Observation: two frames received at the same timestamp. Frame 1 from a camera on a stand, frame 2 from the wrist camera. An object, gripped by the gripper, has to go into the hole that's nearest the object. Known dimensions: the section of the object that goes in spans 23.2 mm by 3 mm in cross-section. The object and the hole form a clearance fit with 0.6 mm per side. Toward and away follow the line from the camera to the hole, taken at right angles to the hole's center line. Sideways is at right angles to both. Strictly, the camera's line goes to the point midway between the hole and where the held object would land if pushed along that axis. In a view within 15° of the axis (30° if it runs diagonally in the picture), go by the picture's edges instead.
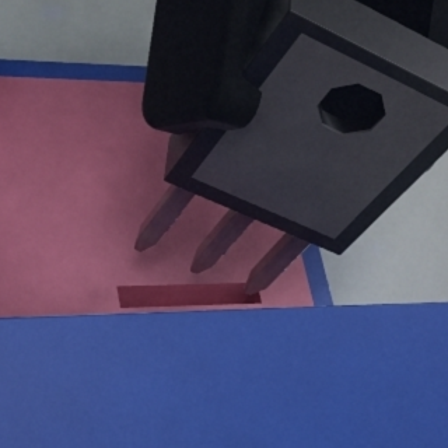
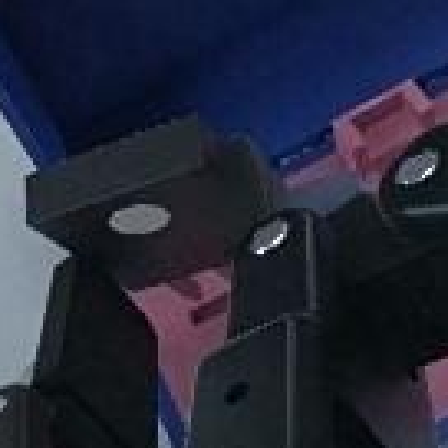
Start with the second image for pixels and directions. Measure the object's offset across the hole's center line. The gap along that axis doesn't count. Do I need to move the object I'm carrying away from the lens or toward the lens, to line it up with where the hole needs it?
I need to move it away from the lens.
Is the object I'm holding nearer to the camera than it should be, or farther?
It's nearer than it should be.
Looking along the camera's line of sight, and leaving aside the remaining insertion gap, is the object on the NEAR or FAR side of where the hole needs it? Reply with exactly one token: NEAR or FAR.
NEAR
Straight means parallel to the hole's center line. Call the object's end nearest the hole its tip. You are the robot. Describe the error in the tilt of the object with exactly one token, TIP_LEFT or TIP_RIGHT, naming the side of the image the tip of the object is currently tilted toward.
TIP_RIGHT
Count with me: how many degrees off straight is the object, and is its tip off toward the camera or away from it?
5 degrees, away from the camera.
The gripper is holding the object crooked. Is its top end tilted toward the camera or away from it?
toward
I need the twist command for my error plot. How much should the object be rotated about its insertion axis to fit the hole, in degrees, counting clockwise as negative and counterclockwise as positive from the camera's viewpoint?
18°
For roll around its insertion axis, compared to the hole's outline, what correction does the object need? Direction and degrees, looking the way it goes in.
Counterclockwise 18°
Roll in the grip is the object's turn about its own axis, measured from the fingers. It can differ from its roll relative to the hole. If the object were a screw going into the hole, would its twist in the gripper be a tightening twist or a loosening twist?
It would be a tightening twist of 16 degrees.
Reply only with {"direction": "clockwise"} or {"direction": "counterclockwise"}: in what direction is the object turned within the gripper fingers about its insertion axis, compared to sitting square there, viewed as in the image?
{"direction": "clockwise"}
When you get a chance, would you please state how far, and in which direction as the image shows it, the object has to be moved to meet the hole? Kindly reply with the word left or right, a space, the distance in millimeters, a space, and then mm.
left 0.9 mm
